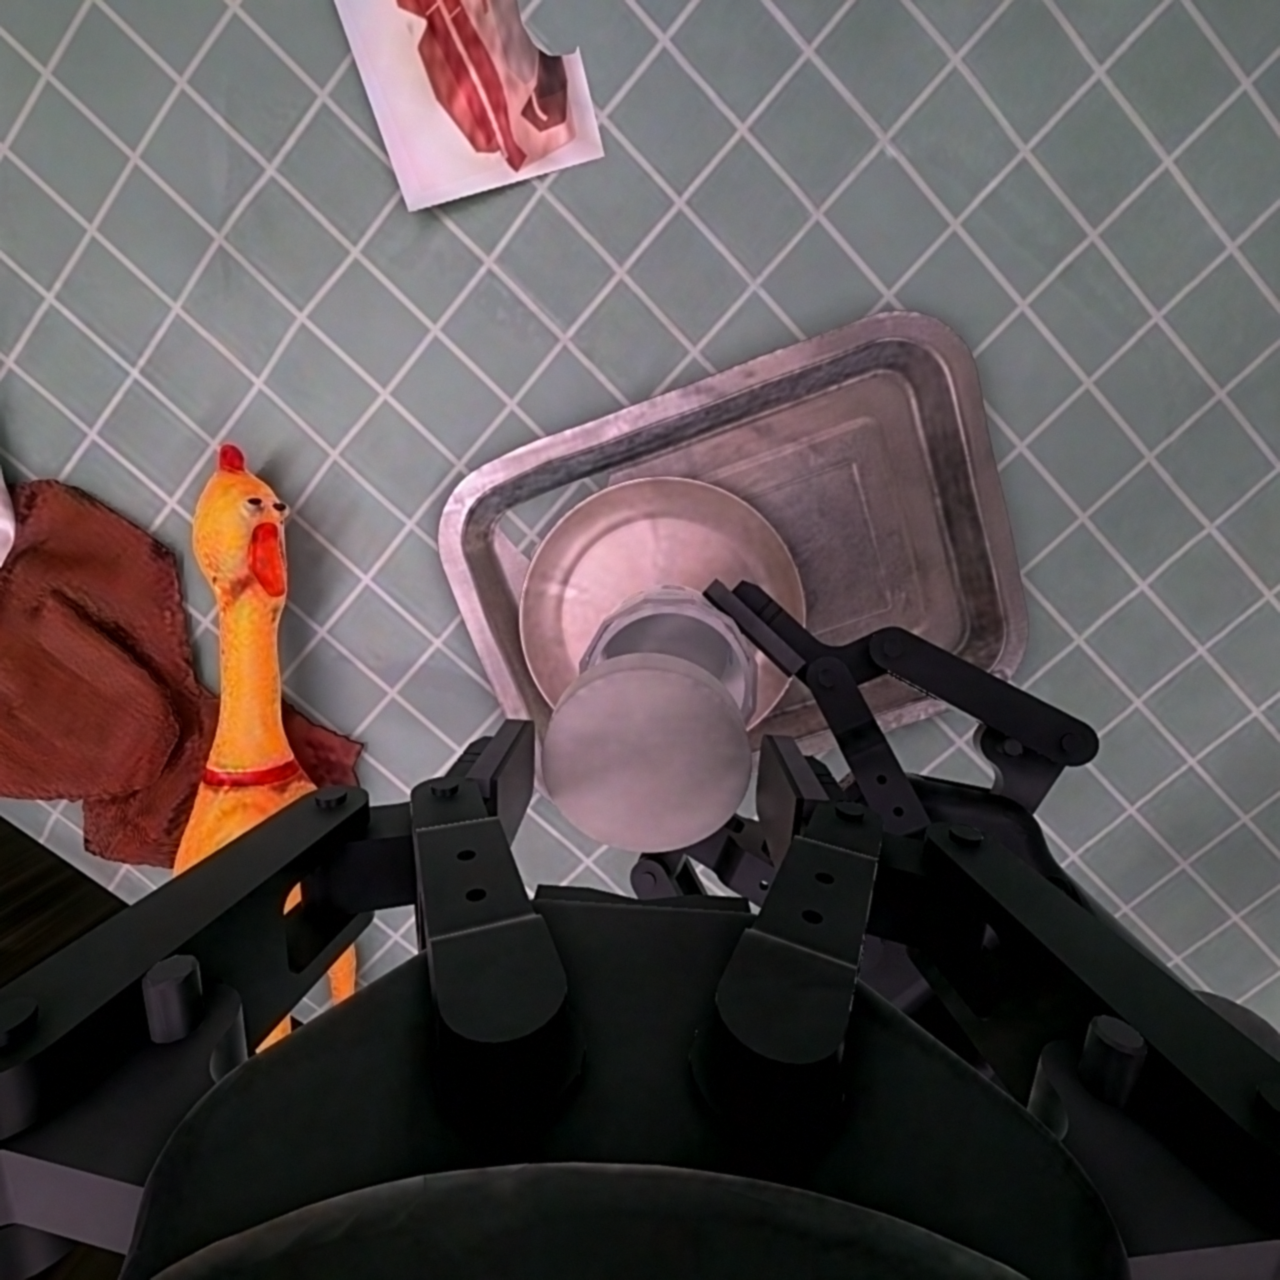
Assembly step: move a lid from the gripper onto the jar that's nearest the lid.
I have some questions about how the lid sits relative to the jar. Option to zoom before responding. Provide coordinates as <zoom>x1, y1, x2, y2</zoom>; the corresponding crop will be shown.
<zoom>420, 500, 890, 970</zoom>
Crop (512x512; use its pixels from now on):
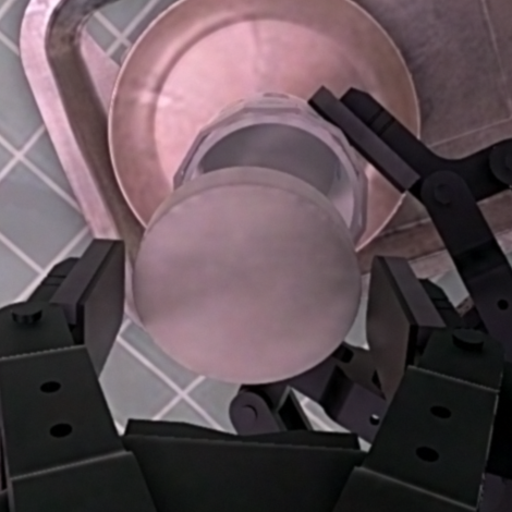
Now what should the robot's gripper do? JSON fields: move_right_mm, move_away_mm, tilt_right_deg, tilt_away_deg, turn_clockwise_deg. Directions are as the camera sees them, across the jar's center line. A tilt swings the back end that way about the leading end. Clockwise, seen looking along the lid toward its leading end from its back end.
{"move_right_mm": 4.4, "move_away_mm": -14.6, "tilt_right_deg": 1, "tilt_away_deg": -8, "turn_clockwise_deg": 0}
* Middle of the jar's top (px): (270, 205)
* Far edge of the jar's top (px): (272, 289)
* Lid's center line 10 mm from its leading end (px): (253, 292)
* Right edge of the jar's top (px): (361, 202)
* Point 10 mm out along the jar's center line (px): (271, 217)
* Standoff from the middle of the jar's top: 7.0 mm
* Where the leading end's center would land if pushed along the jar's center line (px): (254, 259)
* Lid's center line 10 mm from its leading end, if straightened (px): (254, 287)
